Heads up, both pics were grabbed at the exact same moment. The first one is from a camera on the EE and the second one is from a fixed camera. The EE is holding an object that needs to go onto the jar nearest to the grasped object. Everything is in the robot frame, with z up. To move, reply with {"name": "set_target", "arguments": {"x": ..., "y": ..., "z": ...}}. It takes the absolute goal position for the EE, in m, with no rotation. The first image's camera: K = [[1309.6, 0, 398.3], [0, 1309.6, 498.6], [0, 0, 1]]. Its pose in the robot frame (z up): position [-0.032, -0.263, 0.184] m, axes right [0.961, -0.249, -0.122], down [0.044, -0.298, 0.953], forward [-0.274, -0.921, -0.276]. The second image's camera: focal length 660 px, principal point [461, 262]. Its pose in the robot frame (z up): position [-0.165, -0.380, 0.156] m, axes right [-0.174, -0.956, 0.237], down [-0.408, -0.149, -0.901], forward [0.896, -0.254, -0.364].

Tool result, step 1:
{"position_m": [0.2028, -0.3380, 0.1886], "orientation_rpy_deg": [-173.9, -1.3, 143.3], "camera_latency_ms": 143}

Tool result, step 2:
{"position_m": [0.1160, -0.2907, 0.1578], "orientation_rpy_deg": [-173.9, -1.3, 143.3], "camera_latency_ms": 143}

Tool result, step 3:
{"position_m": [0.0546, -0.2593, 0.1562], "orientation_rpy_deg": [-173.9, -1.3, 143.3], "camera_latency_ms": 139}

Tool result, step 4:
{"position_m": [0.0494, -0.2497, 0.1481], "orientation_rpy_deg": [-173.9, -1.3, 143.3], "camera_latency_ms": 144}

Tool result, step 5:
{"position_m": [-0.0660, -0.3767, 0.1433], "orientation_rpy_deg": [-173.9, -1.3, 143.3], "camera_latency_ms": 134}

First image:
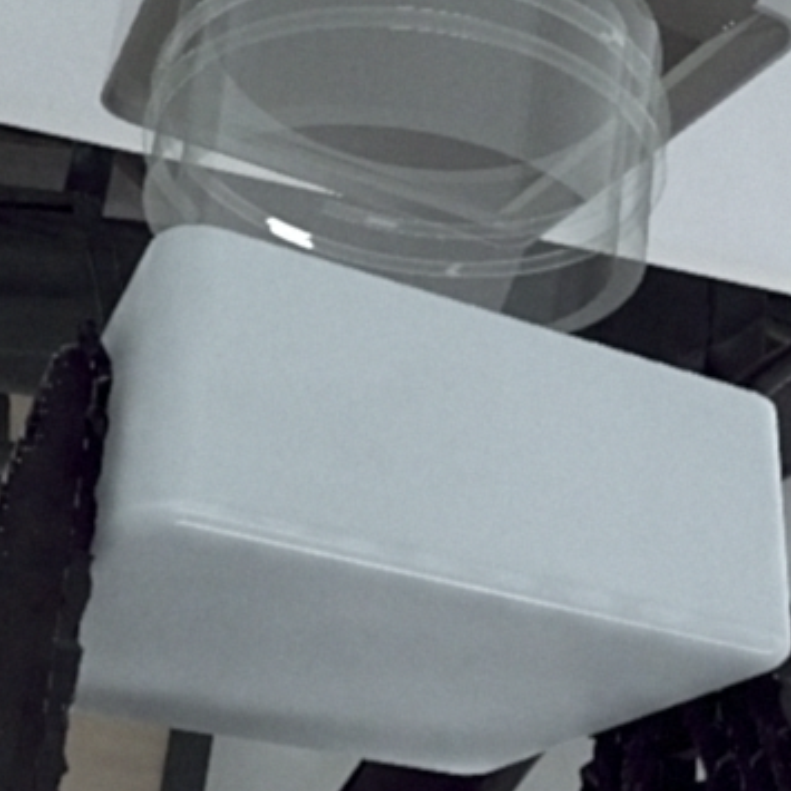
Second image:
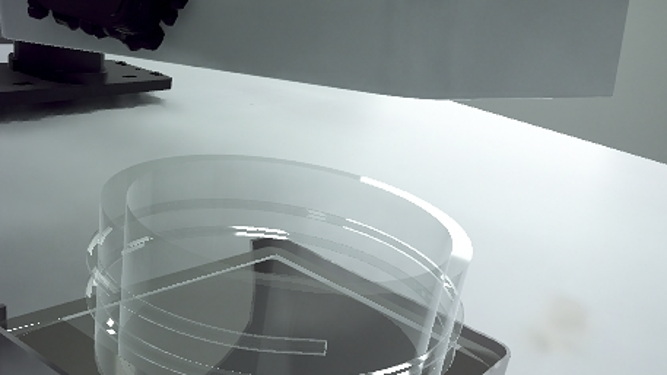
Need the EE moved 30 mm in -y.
{"name": "set_target", "arguments": {"x": -0.0660, "y": -0.4067, "z": 0.1433}}
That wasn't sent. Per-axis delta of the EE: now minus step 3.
[-0.1206, -0.1174, -0.0129]
